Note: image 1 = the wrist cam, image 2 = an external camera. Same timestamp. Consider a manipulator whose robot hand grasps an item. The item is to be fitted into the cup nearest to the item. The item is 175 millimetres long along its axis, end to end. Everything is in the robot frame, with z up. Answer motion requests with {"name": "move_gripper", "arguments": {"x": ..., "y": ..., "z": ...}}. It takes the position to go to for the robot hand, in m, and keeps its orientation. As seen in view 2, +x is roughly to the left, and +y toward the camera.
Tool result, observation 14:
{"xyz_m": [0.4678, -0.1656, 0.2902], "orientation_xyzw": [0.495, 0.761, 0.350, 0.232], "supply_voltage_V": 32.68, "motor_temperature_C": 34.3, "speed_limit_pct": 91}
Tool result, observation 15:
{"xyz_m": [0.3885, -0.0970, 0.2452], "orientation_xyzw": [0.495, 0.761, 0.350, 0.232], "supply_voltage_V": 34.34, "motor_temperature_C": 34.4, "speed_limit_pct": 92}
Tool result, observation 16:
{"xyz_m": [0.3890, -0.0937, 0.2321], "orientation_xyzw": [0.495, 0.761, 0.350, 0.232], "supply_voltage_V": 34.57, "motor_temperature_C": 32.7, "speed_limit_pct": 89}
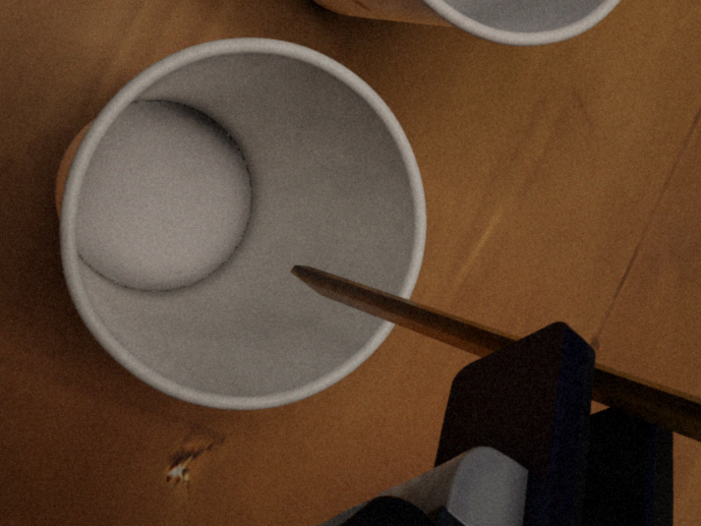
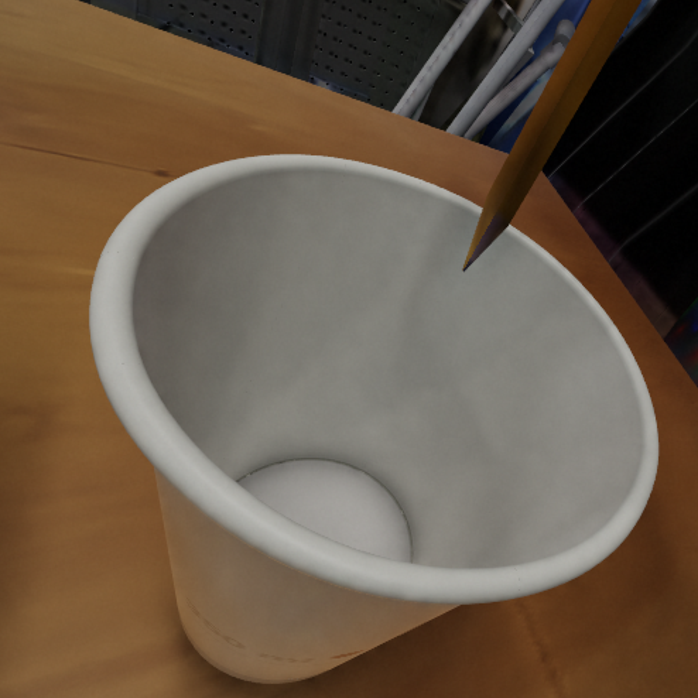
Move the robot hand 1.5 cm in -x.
{"name": "move_gripper", "arguments": {"x": 0.3740, "y": -0.0937, "z": 0.2321}}
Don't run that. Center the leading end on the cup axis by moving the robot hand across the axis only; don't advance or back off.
{"name": "move_gripper", "arguments": {"x": 0.3871, "y": -0.0810, "z": 0.2321}}
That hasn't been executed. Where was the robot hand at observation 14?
[0.4678, -0.1656, 0.2902]
